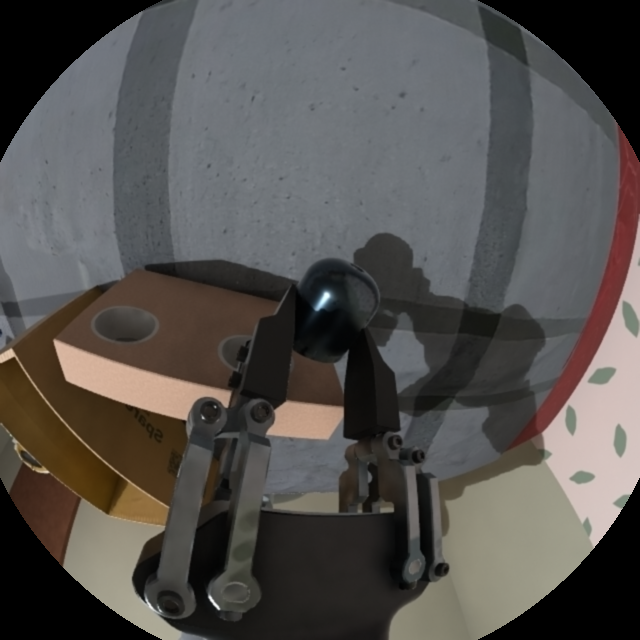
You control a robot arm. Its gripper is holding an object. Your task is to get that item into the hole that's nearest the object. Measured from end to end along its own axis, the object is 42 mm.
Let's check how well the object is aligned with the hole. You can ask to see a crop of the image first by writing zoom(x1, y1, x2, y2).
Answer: zoom(180, 210, 430, 460)
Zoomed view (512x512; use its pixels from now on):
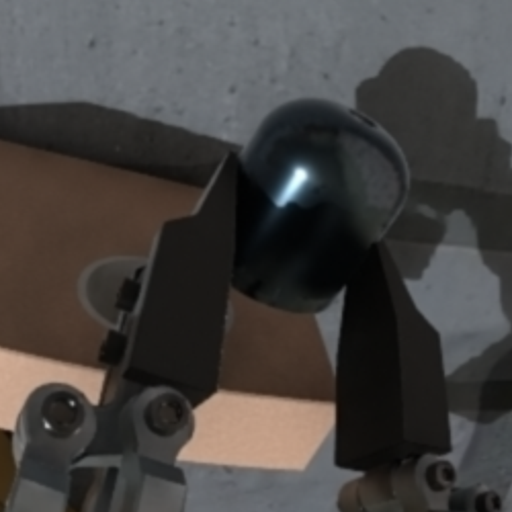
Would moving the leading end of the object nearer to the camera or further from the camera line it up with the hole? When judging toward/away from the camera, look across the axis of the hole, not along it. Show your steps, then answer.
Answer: Leading end at (266, 264), hole at (156, 297)
Gap along the axis ≈ 21.7 mm
Pushed straight in, it lands at (240, 330)
Its miss has a component of 4.6 px nearer to the camera
Scale that way ≈ 2.34 px/mm
Offset = 4.6 / 2.34 = 2.0 mm
=> Further
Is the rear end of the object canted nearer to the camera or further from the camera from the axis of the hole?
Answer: Nearer
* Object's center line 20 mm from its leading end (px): (309, 198)
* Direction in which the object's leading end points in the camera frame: [-0.50, 0.76, 0.43]
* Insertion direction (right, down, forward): [-0.34, 0.84, 0.42]
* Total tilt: 10 degrees
